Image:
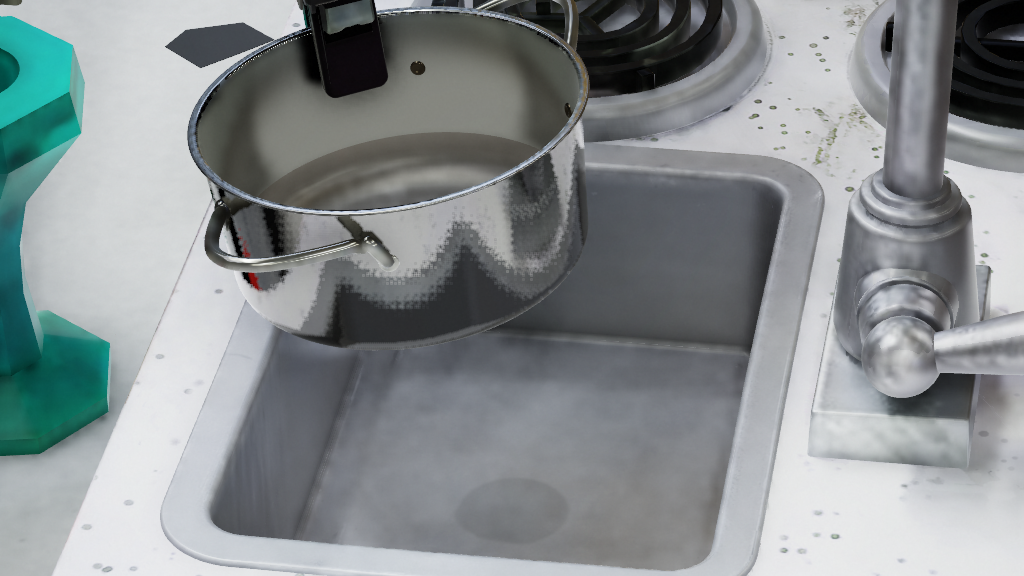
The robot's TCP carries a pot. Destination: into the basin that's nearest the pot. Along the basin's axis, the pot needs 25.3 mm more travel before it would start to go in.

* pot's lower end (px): (414,264)
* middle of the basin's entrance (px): (511,343)
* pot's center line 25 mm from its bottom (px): (403,200)
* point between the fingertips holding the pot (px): (350,80)
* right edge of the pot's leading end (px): (571,244)
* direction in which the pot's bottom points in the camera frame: [0.13, 0.83, 0.54]
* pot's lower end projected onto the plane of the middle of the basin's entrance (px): (417,327)
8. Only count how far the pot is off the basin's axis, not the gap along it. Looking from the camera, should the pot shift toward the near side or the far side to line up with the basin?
Near side
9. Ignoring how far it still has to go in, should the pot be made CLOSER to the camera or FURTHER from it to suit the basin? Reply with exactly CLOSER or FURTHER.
CLOSER
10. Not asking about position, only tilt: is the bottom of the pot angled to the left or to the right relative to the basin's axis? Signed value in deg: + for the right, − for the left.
+6
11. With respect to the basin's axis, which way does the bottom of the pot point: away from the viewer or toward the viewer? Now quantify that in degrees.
1° toward
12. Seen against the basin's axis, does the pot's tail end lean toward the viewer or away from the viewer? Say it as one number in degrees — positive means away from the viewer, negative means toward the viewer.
+1
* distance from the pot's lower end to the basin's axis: 33 mm
